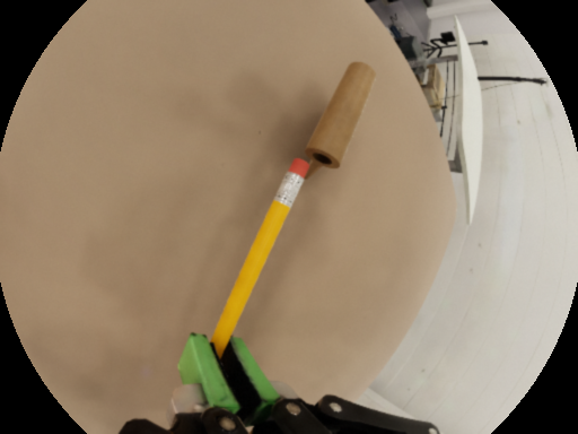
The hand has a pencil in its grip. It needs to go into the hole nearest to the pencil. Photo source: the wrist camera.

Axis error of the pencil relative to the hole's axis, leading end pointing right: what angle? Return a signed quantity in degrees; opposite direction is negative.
0

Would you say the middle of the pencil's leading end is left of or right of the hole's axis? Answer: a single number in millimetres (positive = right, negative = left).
-7

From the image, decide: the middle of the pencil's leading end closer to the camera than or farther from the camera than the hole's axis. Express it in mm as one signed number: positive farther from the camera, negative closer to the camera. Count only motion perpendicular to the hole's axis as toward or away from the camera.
-4

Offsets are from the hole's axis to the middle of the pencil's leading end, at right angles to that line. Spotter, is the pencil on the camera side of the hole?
Yes

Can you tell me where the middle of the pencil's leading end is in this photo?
[302, 162]

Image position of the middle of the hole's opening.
[322, 158]

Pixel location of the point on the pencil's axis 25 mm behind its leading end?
[274, 220]

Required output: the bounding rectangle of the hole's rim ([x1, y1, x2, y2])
[312, 152, 332, 164]

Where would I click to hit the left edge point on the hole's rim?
[312, 154]

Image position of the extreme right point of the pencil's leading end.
[309, 165]

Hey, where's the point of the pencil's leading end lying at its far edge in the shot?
[301, 164]

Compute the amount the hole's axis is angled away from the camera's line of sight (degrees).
68

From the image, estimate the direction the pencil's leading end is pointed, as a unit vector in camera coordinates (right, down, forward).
[0.42, -0.90, 0.06]

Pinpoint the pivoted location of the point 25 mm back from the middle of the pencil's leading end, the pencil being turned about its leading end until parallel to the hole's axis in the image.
[274, 220]

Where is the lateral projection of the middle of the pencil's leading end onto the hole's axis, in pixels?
[316, 171]

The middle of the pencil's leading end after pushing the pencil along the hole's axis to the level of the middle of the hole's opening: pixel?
[308, 148]
